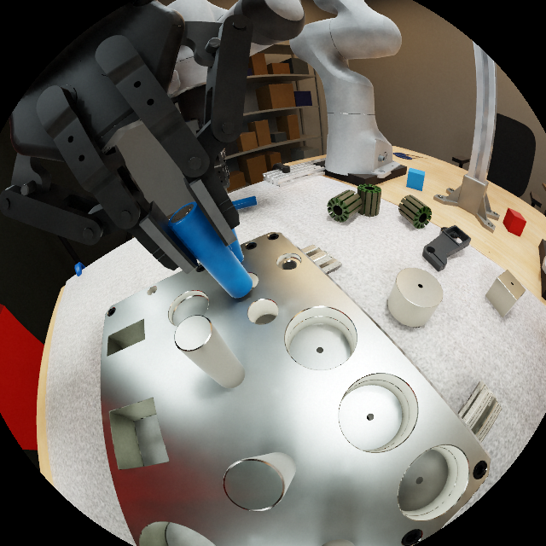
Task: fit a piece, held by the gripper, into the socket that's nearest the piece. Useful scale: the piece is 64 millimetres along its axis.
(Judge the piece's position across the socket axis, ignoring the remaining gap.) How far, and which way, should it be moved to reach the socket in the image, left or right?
3.8 mm right
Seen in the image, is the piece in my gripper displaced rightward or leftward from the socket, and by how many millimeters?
Leftward, 3.8 mm
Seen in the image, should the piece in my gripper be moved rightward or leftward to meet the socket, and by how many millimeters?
Rightward, 3.8 mm
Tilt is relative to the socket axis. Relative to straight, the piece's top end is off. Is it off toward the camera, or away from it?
toward
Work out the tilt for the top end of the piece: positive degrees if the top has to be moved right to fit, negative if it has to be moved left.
+14°
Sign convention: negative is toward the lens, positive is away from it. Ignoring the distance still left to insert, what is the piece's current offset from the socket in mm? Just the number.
-6.8
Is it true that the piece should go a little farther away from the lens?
Yes
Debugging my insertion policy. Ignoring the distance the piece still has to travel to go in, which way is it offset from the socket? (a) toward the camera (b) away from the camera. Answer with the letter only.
a
